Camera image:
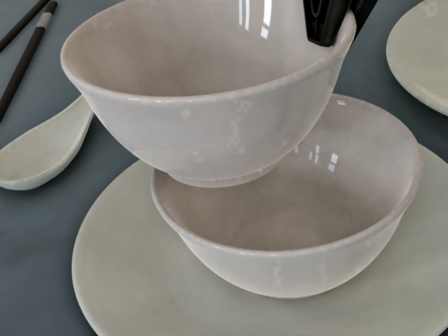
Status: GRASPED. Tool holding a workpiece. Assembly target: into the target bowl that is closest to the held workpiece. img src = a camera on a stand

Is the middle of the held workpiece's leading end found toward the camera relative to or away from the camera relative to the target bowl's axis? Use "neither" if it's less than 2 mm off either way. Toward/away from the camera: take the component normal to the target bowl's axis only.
away
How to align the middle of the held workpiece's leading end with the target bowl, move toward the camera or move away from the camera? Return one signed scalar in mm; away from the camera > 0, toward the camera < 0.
-4
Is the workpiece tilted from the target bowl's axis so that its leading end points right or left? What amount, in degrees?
1° left
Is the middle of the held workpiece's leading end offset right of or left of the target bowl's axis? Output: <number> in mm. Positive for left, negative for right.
24
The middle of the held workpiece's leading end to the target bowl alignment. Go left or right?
right
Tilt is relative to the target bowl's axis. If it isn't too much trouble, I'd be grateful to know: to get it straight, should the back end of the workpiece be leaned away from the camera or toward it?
Toward
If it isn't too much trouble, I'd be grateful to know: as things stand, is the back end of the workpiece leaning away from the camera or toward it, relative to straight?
Away
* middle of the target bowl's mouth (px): x=284, y=162
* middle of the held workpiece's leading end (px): x=223, y=154
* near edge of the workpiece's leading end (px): x=225, y=187
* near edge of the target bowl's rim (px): x=299, y=248
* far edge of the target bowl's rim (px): x=271, y=94
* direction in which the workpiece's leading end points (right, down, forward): [0.11, 0.84, 0.53]
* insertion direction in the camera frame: [0.13, 0.79, 0.59]
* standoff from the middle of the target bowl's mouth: 5 mm
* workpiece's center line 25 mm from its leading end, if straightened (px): x=215, y=103
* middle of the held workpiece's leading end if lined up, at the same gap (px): x=283, y=151
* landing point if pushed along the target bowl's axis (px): x=224, y=164
